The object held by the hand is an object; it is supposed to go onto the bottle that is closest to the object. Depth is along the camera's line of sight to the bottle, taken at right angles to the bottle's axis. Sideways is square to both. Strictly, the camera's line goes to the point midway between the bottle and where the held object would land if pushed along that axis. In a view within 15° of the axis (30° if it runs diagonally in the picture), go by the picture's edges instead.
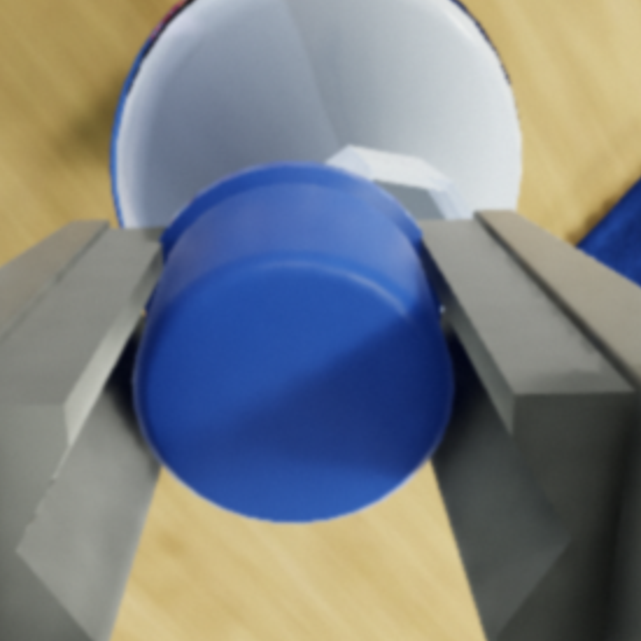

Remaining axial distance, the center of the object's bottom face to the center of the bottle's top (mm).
14.1 mm
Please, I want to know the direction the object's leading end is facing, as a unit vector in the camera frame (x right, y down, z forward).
[0.00, -0.52, 0.85]
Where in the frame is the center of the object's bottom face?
[293, 305]
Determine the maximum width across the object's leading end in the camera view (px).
292 px
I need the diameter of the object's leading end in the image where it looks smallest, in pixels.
265 px
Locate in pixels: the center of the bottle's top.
[389, 273]
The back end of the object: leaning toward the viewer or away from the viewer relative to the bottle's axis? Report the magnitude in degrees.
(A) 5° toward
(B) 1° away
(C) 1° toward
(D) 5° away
D
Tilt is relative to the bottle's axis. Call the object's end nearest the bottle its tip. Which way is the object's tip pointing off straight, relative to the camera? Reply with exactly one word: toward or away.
toward
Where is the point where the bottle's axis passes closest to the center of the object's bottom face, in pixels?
[412, 305]
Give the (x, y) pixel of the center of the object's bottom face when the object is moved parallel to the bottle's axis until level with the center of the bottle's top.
[282, 273]
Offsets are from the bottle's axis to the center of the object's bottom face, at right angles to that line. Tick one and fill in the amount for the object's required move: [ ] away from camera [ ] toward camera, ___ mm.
Away from camera, 6.9 mm
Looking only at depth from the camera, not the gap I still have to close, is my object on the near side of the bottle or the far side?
It's on the near side.
